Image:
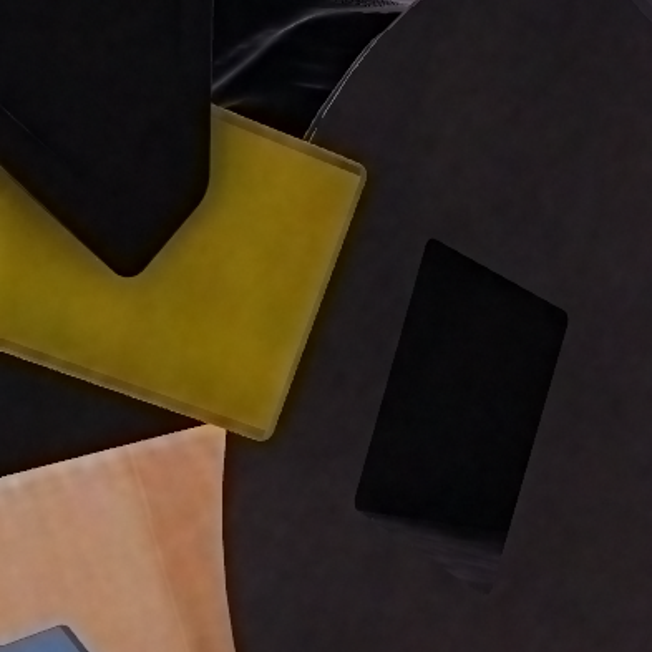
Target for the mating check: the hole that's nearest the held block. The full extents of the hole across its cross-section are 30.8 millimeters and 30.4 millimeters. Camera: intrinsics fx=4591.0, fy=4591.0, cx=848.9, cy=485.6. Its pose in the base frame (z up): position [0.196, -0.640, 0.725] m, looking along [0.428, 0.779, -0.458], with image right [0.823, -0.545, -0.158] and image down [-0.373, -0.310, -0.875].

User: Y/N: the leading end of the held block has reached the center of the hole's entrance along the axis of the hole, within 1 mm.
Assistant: no

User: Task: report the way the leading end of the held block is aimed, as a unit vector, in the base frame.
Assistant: [0.76, 0.01, -0.64]
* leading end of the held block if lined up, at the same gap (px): (253,380)
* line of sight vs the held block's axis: 58.6 degrees

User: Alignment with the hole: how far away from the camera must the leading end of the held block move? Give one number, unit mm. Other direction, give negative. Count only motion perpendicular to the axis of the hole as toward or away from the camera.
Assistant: -4
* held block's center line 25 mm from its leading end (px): (47,205)

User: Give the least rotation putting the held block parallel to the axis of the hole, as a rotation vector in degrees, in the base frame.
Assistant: [0, -9, -1]

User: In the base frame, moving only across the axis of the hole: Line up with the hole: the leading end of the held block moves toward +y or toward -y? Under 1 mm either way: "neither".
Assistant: -y

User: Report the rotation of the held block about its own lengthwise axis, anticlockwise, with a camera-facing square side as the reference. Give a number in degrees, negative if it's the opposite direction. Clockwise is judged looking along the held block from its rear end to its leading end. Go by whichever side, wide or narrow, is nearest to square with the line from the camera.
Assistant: 0.6
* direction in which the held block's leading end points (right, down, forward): [0.72, 0.27, 0.63]
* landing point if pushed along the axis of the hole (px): (455,318)
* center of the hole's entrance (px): (458,413)

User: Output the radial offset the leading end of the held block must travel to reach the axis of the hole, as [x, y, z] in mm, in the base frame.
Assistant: [-4.5, -5.6, -7.6]

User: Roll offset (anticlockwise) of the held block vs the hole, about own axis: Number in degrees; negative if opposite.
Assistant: 6.1

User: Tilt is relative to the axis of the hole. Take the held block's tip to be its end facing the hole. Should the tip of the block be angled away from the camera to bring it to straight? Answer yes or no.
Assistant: no
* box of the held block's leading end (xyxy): [134, 125, 375, 446]

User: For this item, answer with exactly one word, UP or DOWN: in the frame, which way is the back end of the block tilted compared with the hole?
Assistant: UP

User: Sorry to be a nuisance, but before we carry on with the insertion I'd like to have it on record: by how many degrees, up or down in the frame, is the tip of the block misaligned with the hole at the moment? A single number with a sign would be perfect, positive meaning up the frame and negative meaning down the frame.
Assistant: -9.0°
